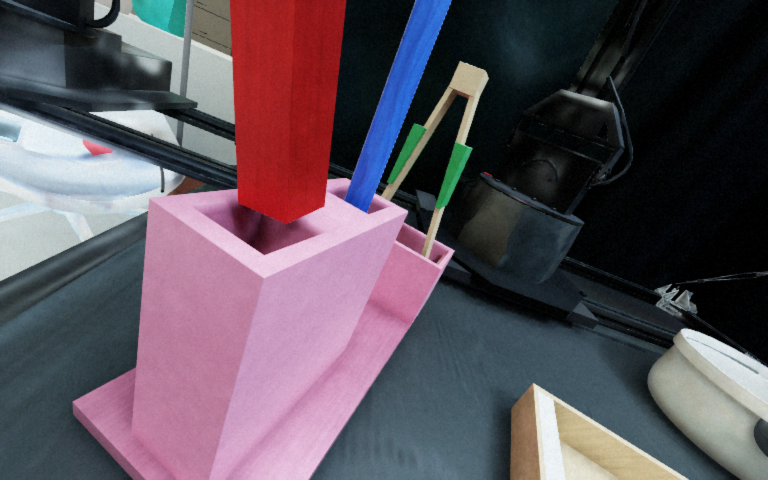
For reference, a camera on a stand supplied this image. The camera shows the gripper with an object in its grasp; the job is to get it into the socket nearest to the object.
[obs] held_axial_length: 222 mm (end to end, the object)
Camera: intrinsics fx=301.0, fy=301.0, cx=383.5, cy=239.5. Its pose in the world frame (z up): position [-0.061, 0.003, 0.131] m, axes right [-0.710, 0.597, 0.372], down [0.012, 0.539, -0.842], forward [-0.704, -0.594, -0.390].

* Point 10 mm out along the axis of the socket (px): [273, 183]

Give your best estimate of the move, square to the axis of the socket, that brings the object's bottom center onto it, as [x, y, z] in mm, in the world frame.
[3.7, -0.3, 0.0]

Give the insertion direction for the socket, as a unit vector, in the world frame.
[0.00, 0.00, -1.00]

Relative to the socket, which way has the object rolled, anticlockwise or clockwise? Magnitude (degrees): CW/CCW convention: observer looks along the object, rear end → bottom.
Anticlockwise, 1 deg

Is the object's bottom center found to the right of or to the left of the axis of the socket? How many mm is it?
Right, 3.4 mm

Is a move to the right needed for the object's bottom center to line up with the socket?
No

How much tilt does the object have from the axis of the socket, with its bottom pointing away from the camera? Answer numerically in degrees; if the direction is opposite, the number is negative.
1

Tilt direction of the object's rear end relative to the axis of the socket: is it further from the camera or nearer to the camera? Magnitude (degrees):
Nearer, 1 deg
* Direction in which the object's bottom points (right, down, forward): [-0.19, 0.86, 0.47]

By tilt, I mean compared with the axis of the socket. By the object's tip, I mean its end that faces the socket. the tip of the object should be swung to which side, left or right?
left

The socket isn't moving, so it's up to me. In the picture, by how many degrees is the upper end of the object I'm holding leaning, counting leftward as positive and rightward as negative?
11°
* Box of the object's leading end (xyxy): [237, 189, 325, 225]
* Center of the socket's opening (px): [264, 220]
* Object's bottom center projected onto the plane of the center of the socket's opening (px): [279, 221]
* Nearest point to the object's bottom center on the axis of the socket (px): [268, 203]

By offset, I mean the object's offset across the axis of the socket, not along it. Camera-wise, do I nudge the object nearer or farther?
nearer

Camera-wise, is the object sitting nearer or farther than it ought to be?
farther
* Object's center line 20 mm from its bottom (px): [286, 123]

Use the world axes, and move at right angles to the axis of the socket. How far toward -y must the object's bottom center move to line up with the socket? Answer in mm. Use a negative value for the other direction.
0.3

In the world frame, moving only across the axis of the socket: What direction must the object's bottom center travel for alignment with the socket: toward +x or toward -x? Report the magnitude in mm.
+x, 3.7 mm
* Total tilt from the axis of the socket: 12 deg
